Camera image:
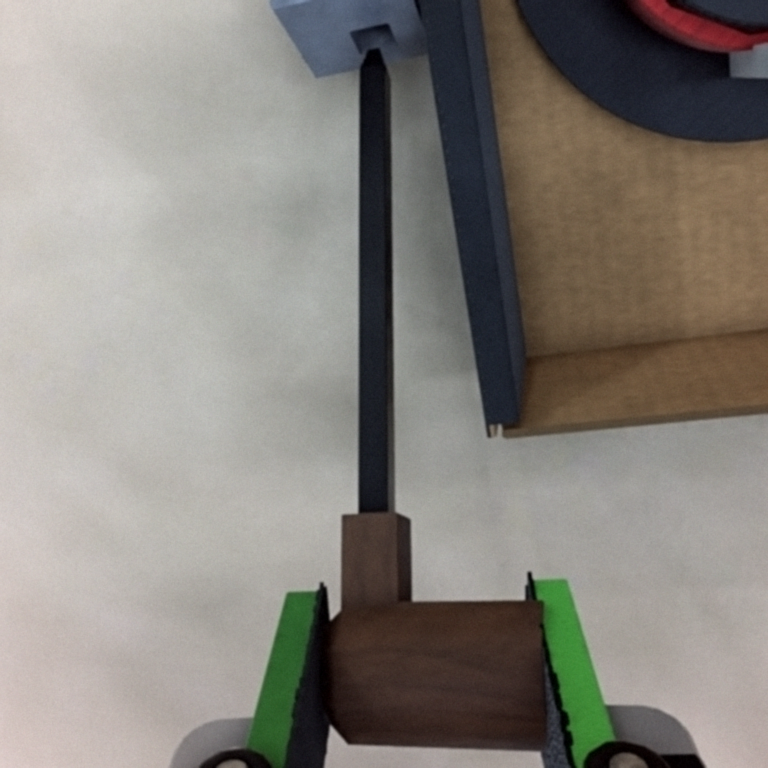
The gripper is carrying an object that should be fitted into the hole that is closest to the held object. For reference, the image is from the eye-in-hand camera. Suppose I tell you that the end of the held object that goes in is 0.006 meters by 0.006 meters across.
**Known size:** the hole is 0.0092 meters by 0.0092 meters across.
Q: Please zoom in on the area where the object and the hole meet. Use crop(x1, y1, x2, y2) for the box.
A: crop(230, 0, 450, 220)
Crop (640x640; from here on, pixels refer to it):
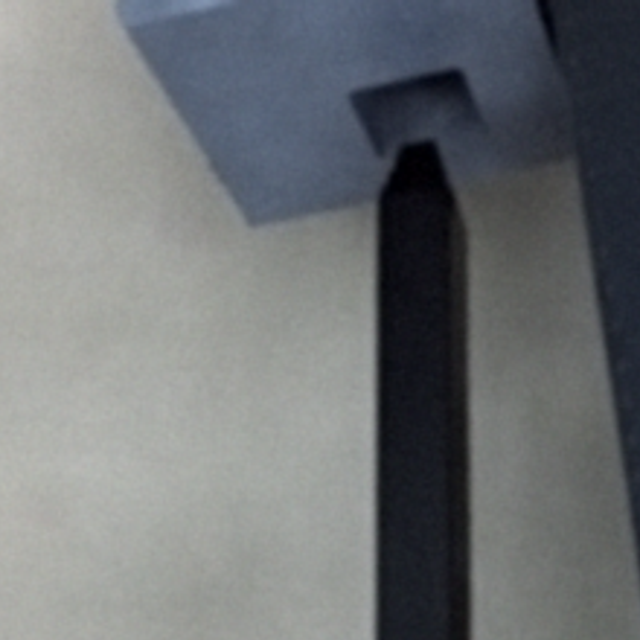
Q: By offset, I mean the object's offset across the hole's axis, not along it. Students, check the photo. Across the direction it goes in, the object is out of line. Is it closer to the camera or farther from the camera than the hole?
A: Farther
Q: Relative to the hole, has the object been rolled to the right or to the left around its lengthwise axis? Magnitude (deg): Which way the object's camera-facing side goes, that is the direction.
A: 1° left
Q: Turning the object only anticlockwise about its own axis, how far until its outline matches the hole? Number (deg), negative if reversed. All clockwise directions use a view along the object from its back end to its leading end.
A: -1
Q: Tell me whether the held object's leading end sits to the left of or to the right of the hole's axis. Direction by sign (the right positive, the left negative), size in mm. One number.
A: 0.0
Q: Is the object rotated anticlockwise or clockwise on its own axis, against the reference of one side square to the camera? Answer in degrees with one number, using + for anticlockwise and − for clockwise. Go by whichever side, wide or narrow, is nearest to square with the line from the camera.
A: 16
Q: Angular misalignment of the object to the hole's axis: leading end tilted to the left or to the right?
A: right
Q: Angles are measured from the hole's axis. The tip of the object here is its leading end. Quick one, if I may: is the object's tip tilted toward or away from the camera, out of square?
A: Away
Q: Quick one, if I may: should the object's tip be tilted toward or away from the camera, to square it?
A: Toward
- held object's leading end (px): [421, 151]
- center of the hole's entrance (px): [418, 114]
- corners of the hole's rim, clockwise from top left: [344, 92], [461, 66], [489, 134], [378, 159]
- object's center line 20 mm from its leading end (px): [422, 371]
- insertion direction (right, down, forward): [-0.07, -0.98, 0.18]
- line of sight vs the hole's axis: 56°
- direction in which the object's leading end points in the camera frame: [-0.01, -0.96, 0.28]
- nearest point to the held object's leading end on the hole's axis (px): [419, 133]
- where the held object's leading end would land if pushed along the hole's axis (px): [420, 132]
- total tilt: 7°
